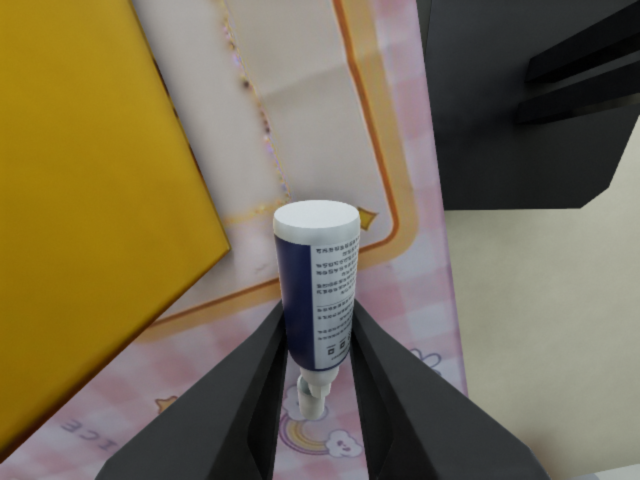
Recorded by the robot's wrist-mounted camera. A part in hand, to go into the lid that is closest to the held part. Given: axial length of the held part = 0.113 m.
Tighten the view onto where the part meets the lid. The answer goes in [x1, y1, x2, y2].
[250, 320, 380, 450]
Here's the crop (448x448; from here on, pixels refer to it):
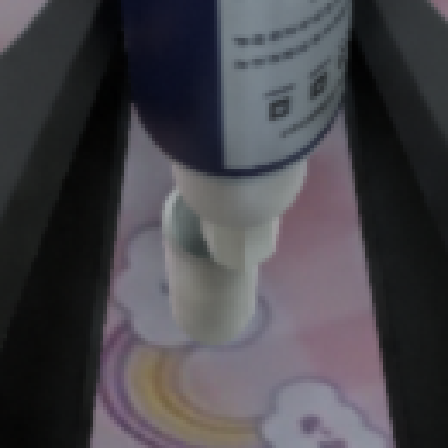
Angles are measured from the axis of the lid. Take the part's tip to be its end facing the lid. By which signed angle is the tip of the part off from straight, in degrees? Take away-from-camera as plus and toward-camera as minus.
+9°
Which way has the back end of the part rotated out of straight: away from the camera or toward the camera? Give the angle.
Toward the camera, 9°
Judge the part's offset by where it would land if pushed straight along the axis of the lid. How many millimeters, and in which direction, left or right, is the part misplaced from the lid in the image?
5 mm, right
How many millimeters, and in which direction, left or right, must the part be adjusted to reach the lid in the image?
5 mm, left
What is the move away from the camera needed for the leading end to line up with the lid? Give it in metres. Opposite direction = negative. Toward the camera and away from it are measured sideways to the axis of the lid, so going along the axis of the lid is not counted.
0.006
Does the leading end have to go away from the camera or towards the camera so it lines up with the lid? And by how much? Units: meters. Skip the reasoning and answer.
away, 0.006 m
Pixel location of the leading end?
[241, 227]
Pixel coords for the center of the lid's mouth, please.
[211, 215]
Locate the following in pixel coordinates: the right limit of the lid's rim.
[252, 213]
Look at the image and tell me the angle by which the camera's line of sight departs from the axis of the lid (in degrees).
36 degrees
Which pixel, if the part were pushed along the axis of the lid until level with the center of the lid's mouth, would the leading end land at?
[241, 247]
